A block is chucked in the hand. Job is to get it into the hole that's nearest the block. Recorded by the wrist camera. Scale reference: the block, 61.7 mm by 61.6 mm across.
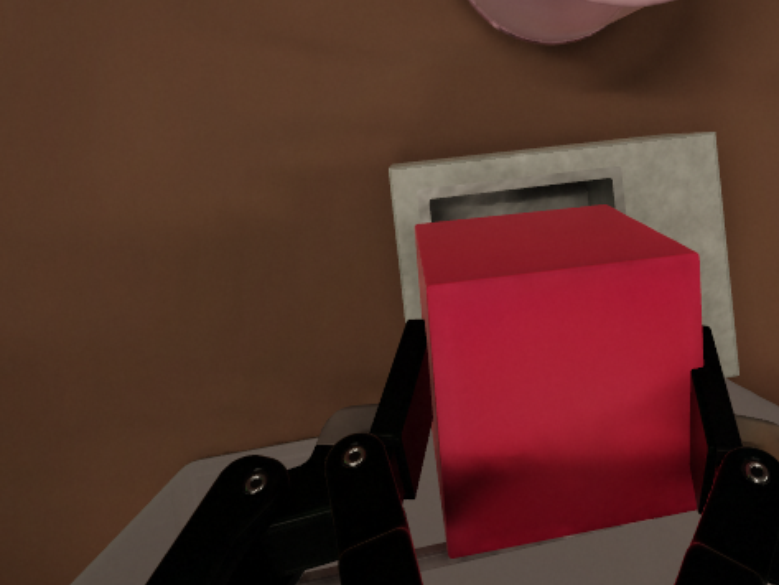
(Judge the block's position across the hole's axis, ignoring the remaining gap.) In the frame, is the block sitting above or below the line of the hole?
Below

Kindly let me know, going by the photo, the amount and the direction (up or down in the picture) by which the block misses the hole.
Down, 5.0 mm

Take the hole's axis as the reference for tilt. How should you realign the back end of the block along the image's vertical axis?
Tilt it up

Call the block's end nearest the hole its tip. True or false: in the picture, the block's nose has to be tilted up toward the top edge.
False

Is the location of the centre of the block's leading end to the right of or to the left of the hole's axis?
left

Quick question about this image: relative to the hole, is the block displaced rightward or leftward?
It's displaced leftward.

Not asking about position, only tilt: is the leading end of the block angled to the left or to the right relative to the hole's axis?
left

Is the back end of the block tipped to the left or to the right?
right

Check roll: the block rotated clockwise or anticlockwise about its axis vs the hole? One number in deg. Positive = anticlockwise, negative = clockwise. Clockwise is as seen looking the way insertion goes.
-1

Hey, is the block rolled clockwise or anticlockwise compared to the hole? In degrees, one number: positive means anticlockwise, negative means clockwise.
-1

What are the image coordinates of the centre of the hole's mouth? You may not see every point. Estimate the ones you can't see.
(532, 280)

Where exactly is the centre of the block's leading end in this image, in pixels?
(519, 308)

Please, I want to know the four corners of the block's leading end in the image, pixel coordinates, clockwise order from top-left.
(413, 223), (607, 203), (616, 387), (429, 416)

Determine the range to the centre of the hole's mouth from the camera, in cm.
22.3 cm

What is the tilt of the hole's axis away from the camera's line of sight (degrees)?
16°

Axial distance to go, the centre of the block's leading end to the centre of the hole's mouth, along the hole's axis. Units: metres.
0.0172 m

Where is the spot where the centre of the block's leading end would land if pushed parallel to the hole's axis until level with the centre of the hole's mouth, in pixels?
(511, 296)

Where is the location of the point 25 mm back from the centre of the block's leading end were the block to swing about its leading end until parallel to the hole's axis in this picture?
(534, 332)

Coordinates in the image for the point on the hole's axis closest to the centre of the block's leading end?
(542, 292)
